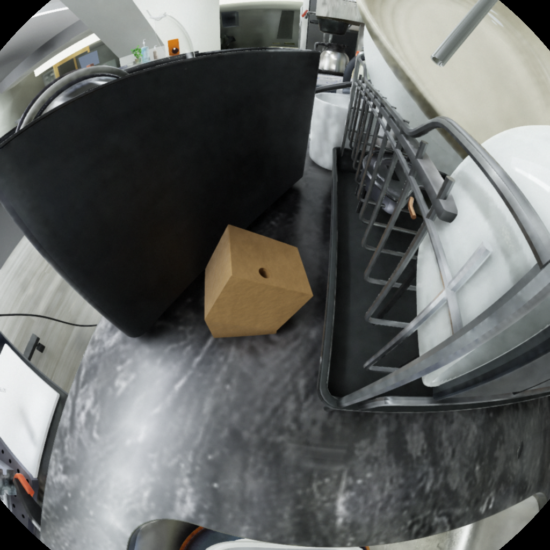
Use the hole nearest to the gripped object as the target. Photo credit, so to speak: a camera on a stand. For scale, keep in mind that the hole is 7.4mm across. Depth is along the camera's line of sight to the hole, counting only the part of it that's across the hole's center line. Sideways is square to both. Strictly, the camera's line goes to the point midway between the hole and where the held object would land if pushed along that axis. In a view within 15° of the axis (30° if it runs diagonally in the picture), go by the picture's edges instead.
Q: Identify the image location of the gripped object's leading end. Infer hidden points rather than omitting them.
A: [437, 61]

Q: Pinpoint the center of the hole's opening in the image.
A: [264, 273]

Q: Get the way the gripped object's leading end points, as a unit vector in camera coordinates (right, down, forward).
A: [-0.53, 0.64, 0.56]

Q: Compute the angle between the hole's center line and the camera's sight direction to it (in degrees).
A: 52°

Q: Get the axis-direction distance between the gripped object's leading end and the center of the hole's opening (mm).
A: 133.9 mm

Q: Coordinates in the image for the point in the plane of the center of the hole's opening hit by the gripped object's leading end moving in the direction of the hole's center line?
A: [268, 273]

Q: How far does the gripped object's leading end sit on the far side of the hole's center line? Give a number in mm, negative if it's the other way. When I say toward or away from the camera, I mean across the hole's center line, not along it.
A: 1.8

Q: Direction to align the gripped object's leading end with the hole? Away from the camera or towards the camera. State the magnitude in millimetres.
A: Towards, 1.8 mm
